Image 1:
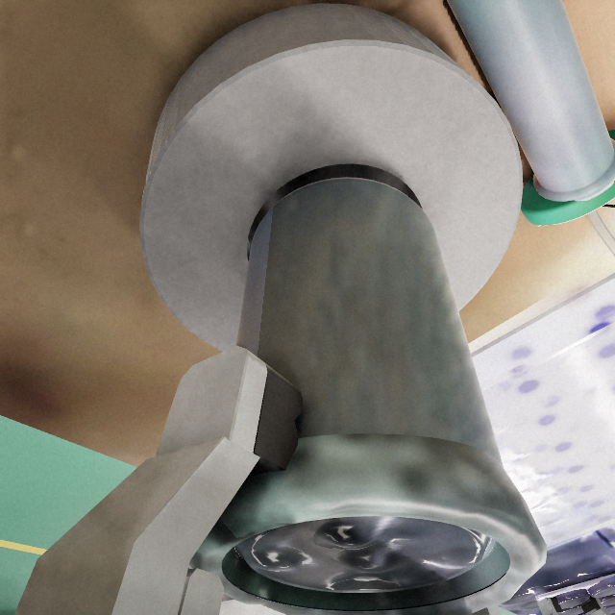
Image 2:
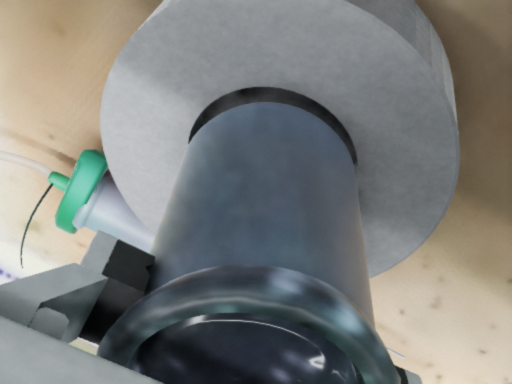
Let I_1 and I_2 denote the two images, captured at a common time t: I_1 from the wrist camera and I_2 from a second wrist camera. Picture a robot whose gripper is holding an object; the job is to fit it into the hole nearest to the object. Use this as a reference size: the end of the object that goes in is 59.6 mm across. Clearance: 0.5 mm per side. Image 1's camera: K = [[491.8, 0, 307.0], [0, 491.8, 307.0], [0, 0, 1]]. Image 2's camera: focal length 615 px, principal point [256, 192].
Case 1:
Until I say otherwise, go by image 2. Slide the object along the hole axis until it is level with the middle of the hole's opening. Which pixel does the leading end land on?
[270, 168]
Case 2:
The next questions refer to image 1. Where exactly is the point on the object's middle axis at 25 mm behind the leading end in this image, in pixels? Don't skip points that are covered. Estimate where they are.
[346, 308]
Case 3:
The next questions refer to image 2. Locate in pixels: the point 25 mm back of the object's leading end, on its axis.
[263, 218]
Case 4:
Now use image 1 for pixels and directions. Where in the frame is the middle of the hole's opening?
[337, 247]
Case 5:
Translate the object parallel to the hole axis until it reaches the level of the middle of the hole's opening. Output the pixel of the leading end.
[339, 243]
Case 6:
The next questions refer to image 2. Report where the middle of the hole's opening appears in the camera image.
[270, 164]
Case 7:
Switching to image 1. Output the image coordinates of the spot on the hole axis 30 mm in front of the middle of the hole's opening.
[356, 308]
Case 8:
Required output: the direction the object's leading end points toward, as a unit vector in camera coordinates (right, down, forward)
[0.01, -0.71, 0.71]
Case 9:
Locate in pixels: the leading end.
[342, 254]
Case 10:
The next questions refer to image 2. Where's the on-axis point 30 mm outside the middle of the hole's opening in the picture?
[253, 217]
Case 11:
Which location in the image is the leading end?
[267, 177]
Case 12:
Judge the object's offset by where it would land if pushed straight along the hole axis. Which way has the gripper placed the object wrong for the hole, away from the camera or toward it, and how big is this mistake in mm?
Away from the camera, 1.5 mm.
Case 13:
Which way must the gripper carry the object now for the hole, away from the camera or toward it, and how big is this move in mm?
Toward the camera, 1.5 mm.
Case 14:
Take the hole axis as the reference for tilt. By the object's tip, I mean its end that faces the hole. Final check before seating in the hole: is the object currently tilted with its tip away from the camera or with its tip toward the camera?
It is tilted with its tip 7° away from the camera.
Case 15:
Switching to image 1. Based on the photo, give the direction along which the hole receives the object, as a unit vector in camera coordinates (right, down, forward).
[-0.15, -0.68, 0.72]
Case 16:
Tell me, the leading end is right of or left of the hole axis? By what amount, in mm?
1.0 mm right
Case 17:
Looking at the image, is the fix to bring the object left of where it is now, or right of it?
The fix is to bring it left.
